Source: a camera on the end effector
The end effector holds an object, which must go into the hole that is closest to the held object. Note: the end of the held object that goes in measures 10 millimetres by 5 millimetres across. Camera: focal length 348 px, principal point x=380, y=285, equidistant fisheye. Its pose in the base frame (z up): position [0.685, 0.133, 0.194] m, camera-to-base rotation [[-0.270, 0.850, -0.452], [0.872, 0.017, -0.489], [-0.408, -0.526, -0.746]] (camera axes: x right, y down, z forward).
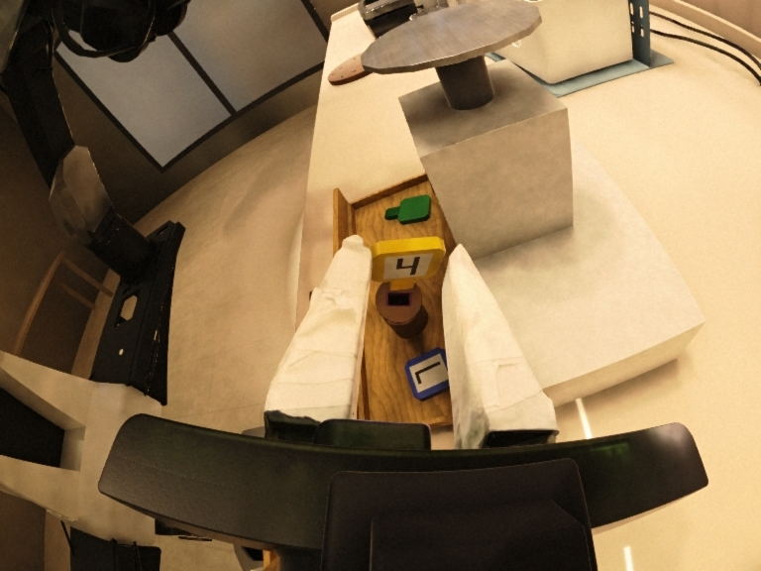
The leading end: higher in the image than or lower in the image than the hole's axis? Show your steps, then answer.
Leading end at x=400, y=286, hole at x=398, y=299
Gap along the axis ≈ 27.0 mm
Pushed straight in, it lands at x=399, y=295
Its miss has a component of 3.9 px toward the top of the picture
Scale that way ≈ 1.91 px/mm
Offset = 3.9 / 1.91 = 2.0 mm
Answer: Higher

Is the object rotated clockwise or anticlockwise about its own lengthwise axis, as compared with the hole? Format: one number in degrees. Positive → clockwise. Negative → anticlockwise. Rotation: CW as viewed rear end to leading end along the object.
-9

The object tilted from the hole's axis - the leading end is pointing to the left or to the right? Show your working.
Leading end at x=400, y=286
30 mm back along its center line: x=407, y=256
If it were straight, that would be at x=401, y=272
The difference has a component of 5.7 px to the right
At about 2.77 px/mm, that's 5.7 / 2.77 = 2.1 mm
Its rear end leans asin(2.1 / 30) = 4° that way, so its leading end points to the left
Answer: Left

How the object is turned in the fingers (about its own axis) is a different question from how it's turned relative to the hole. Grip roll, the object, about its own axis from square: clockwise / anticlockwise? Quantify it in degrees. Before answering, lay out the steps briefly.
Across its leading end, its midline runs from x=390, y=287 to x=410, y=285
Square in the fingers, that would run from x=390, y=285 to x=410, y=287
So it's rolled about 10° anticlockwise
Answer: 10 degrees anticlockwise

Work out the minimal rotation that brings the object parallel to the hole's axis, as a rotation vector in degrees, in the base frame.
[1, 11, -6]

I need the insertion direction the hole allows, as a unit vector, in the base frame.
[-0.31, -0.44, -0.84]

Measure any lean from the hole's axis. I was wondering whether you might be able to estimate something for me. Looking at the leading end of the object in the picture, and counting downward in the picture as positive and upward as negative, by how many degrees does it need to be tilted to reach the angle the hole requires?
-12°

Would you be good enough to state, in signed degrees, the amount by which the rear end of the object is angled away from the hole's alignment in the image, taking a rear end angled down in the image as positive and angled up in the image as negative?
-12°

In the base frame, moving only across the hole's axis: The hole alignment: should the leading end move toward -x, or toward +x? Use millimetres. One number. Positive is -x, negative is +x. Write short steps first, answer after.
Move to the right ≈ -0.5 mm, along [-0.26, 0.89, -0.37]
Move toward the bottom of the picture ≈ 2.0 mm, along [0.91, 0.10, -0.39]
x: -0.5 × -0.26 + 2.0 × 0.91 = 2.0 mm
Answer: -2.0

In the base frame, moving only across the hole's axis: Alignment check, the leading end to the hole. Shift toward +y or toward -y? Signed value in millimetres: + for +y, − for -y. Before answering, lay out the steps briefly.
Move to the right ≈ -0.5 mm, along [-0.26, 0.89, -0.37]
Move toward the bottom of the picture ≈ 2.0 mm, along [0.91, 0.10, -0.39]
y: -0.5 × 0.89 + 2.0 × 0.1 = -0.2 mm
Answer: -0.2
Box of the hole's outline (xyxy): [387, 292, 409, 305]
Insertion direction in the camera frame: [0.04, 0.17, 0.98]
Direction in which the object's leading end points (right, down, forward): [-0.03, 0.37, 0.93]
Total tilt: 12 degrees
